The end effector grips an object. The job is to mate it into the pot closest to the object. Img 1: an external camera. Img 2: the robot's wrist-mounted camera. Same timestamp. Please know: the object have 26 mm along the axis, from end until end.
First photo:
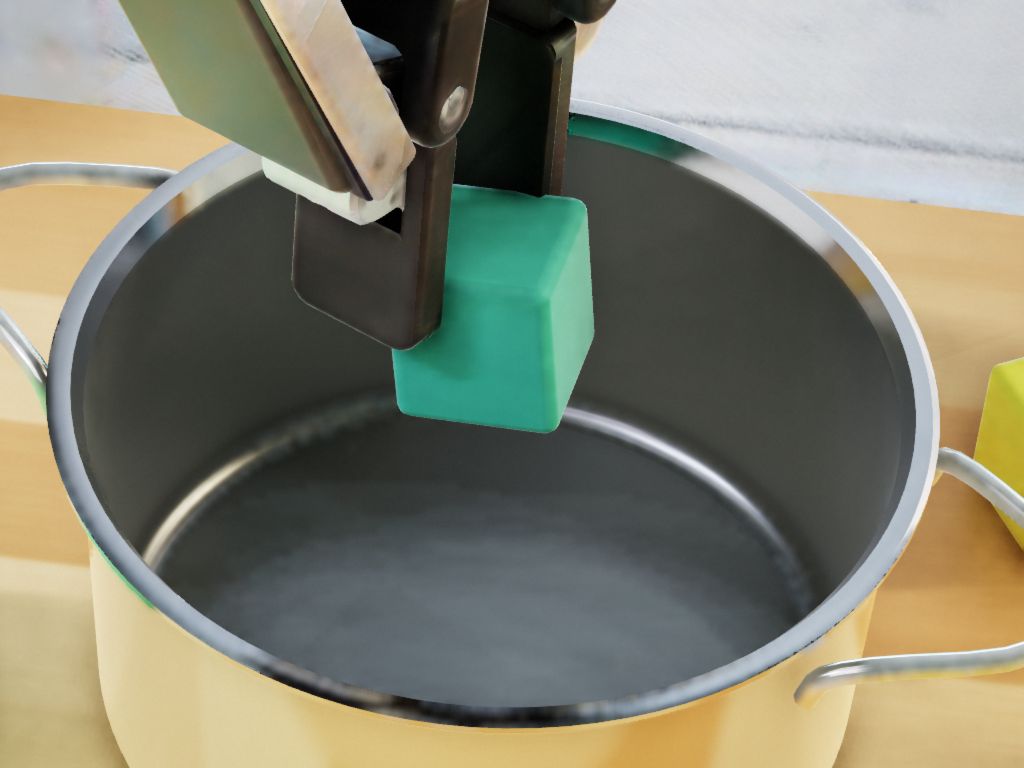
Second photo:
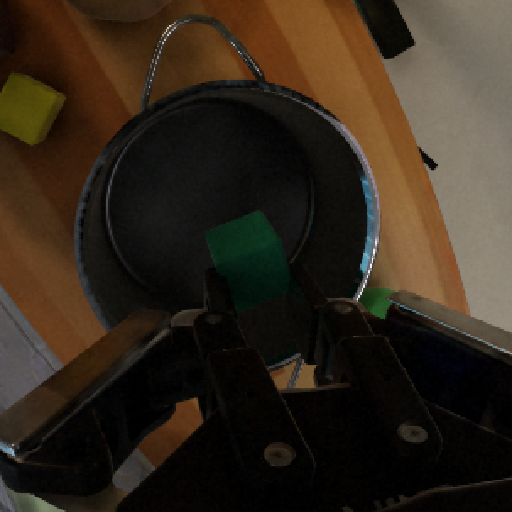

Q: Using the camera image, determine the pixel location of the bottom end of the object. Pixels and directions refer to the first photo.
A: (497, 377)
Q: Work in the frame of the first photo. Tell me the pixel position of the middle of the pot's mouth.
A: (495, 381)
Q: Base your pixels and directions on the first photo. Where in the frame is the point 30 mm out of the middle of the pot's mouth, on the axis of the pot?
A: (505, 230)
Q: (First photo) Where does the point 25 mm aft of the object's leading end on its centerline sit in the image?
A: (486, 240)
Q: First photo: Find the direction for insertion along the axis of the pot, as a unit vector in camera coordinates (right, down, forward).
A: [-0.05, 0.70, 0.71]
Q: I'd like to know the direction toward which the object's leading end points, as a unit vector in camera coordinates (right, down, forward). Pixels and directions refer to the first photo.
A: [0.06, 0.77, 0.64]
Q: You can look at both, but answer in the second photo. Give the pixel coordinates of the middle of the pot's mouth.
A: (238, 245)
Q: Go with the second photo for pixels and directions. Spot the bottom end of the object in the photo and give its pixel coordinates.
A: (241, 244)
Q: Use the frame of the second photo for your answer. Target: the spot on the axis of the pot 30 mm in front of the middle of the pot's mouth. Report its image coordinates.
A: (258, 272)
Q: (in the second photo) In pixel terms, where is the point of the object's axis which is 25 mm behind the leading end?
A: (256, 276)
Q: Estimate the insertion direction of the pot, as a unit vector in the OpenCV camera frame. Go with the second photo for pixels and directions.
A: [-0.11, -0.26, 0.96]
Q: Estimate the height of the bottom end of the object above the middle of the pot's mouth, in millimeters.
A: 1.9 mm
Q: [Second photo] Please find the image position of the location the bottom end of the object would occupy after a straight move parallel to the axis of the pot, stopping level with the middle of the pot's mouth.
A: (240, 243)
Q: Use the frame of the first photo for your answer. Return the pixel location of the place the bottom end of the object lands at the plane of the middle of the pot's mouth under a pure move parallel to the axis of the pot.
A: (496, 386)
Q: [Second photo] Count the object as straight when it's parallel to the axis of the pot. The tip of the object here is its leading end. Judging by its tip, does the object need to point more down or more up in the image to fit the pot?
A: down
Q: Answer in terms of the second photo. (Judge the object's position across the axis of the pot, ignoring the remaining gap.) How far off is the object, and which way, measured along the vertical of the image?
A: 0.9 mm toward the top
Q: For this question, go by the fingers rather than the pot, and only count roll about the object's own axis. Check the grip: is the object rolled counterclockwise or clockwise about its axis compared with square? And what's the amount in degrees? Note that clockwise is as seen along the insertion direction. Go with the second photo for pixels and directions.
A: Counterclockwise, 19°
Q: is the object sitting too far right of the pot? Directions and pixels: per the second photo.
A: yes
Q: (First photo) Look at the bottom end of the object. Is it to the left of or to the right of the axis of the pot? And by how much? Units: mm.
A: Right, 0.3 mm
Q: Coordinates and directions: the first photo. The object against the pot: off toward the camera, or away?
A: toward the camera
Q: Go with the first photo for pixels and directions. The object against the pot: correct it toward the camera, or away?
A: away
